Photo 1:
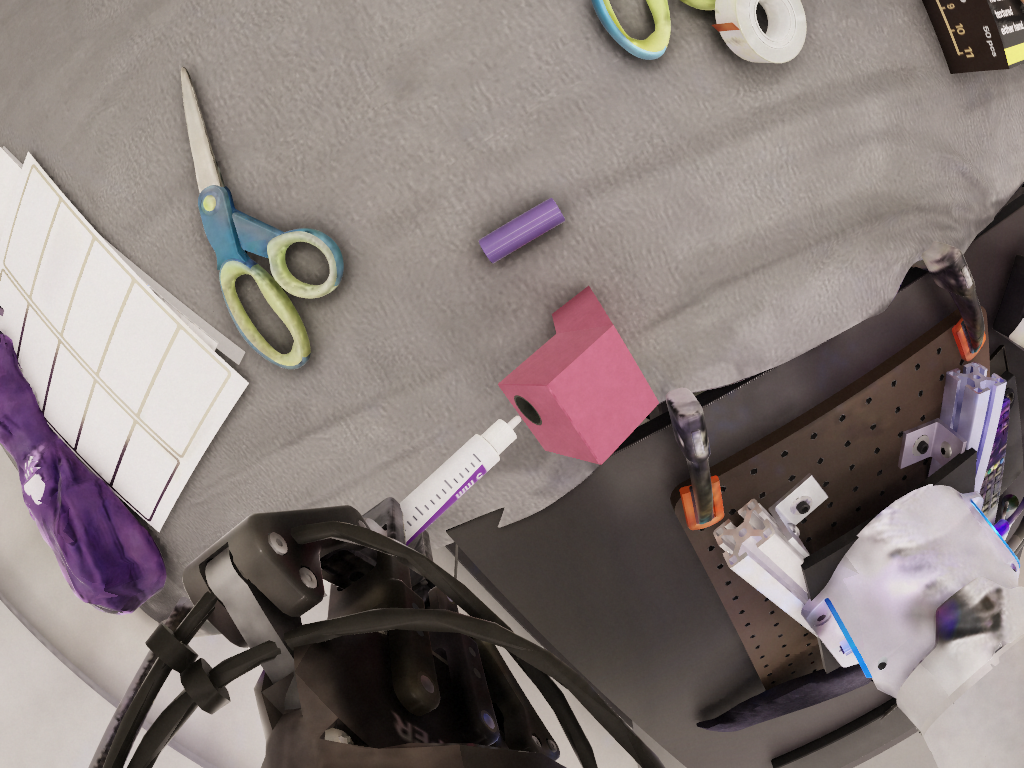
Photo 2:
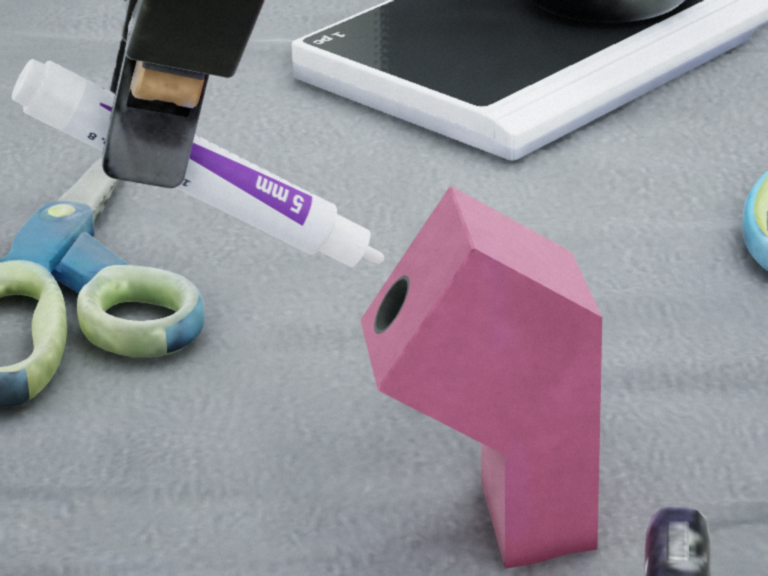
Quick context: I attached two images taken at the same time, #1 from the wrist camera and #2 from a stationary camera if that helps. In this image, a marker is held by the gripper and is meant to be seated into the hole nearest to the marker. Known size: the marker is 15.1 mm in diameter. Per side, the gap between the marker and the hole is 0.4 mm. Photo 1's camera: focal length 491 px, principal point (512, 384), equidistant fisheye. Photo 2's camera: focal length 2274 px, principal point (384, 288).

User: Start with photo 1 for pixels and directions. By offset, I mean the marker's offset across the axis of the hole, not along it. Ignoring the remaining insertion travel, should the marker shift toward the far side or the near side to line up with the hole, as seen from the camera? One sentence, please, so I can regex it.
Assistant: It should shift toward the far side.

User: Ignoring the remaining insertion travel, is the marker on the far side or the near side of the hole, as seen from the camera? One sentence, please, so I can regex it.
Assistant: It is on the near side.

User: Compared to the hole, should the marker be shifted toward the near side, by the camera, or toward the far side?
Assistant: Toward the far side, 9.8 mm.
